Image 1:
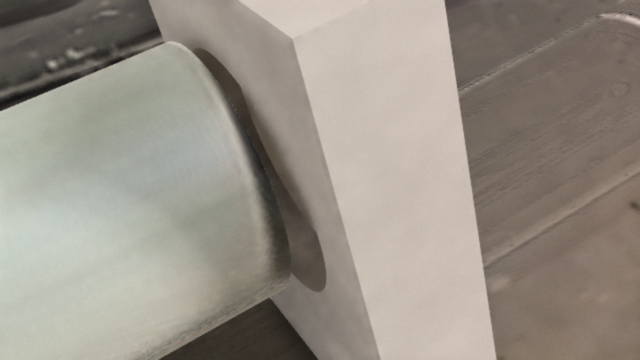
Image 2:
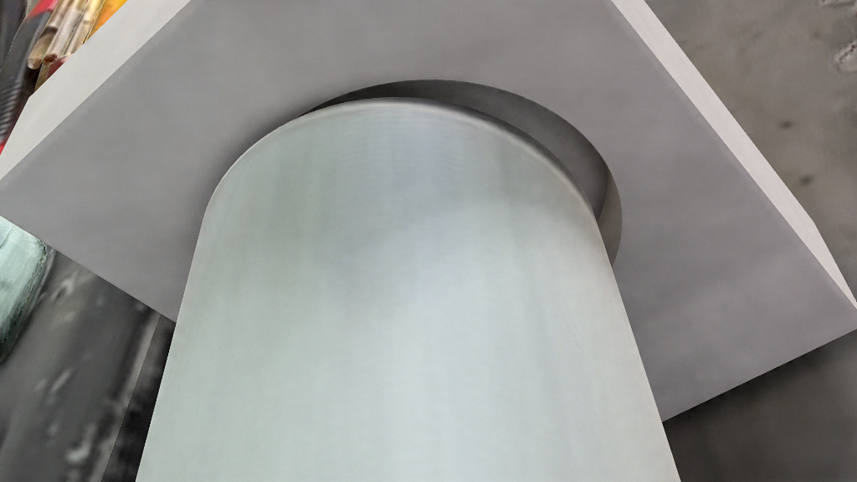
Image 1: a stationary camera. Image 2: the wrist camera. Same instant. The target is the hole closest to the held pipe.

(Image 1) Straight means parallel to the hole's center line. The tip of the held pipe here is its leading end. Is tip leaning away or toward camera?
away
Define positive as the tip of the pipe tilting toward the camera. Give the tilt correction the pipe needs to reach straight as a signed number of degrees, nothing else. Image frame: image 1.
5
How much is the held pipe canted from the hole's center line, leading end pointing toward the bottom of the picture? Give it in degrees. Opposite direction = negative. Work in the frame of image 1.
1
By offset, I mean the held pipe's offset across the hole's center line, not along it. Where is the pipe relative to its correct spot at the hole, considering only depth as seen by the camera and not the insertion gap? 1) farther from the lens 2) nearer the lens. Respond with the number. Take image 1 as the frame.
1
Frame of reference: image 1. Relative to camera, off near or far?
Far
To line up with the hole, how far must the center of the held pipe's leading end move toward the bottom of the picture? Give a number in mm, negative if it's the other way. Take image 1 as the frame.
5.1
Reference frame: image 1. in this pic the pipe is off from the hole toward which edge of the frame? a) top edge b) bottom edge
a
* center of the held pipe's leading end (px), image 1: [223, 168]
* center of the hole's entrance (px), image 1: [254, 172]
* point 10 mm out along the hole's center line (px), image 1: [223, 189]
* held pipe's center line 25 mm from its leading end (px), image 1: [141, 207]
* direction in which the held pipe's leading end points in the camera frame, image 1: [0.83, -0.43, 0.36]
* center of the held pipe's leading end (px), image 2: [401, 270]
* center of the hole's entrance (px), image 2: [427, 245]
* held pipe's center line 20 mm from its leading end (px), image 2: [403, 346]
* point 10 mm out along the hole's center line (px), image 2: [430, 282]
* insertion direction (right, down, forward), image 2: [-0.04, -0.68, 0.73]
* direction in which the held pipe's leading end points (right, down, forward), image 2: [-0.04, -0.61, 0.79]
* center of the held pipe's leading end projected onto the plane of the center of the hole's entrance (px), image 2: [400, 245]
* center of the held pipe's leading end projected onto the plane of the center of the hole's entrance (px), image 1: [245, 156]
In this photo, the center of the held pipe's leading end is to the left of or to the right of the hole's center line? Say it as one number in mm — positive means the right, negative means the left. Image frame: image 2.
-5.2
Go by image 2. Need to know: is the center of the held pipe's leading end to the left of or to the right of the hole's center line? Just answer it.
left
